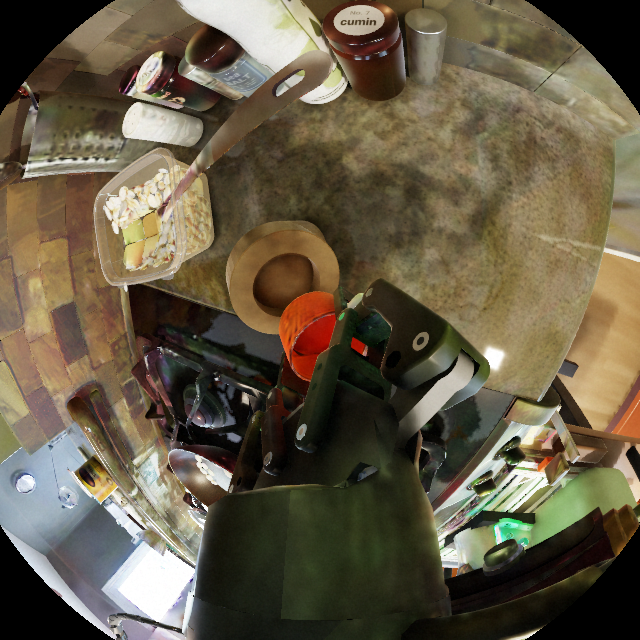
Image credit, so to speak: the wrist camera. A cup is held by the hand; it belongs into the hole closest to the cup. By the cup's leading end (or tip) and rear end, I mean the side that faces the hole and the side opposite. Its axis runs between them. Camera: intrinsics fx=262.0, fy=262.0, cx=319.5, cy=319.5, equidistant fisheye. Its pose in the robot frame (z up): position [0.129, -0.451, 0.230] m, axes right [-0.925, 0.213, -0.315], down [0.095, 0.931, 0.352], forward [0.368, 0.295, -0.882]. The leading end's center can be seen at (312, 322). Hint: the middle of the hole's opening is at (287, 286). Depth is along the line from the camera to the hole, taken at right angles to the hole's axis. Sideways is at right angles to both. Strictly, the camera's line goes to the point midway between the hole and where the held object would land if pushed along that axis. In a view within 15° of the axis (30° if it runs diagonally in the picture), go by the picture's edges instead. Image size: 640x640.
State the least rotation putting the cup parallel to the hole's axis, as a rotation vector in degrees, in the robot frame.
[-3, -2, -2]
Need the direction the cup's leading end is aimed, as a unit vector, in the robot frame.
[0.58, -0.29, -0.76]
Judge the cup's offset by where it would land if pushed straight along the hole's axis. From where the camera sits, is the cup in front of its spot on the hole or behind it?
behind
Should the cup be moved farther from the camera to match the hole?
No
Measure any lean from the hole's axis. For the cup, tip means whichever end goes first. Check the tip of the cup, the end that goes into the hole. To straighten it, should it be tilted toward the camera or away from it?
Toward the camera
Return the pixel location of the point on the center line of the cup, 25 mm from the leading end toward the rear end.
(325, 342)
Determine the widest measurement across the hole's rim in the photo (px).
70 px
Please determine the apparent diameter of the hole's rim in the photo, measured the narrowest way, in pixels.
60 px
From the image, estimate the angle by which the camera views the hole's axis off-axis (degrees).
31°
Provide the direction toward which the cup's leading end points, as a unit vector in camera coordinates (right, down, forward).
[-0.36, -0.48, 0.80]
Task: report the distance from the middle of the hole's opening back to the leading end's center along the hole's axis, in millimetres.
24.6 mm
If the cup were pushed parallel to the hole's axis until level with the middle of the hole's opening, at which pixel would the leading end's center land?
(300, 306)
